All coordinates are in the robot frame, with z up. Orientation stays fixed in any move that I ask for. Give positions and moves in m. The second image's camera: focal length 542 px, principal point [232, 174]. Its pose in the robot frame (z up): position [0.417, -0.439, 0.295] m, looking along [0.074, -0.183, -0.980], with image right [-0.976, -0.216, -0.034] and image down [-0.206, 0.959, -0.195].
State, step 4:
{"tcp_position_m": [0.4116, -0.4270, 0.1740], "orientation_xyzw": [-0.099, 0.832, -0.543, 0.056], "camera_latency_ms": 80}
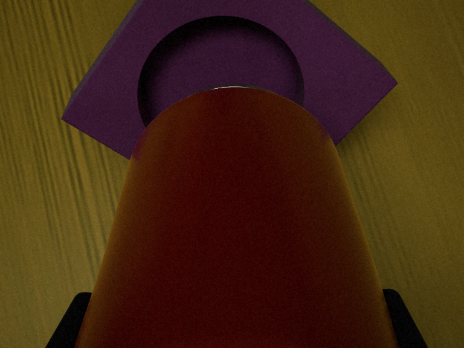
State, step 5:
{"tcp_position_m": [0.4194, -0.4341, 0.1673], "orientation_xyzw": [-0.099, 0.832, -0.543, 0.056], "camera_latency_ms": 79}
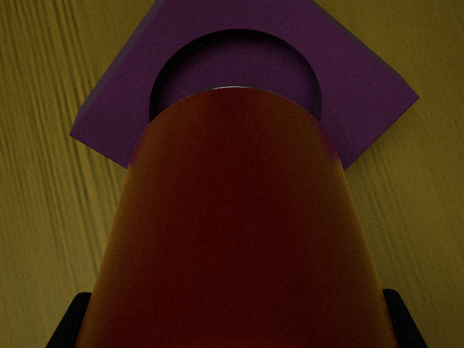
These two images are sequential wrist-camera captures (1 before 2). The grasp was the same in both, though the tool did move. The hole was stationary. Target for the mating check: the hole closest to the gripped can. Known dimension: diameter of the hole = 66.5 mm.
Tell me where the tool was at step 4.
[0.4116, -0.4270, 0.1740]
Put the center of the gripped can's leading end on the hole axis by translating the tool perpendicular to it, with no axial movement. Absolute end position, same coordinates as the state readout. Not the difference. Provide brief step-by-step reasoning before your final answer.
Now at [0.4194, -0.4341, 0.1673]
Move by [-0.0029, -0.0011, 0.0000]
x: 0.4194 - 0.0029 = 0.4165
y: -0.4341 - 0.0011 = -0.4352
z: 0.1673 + 0.0000 = 0.1673
So: [0.4165, -0.4352, 0.1673]
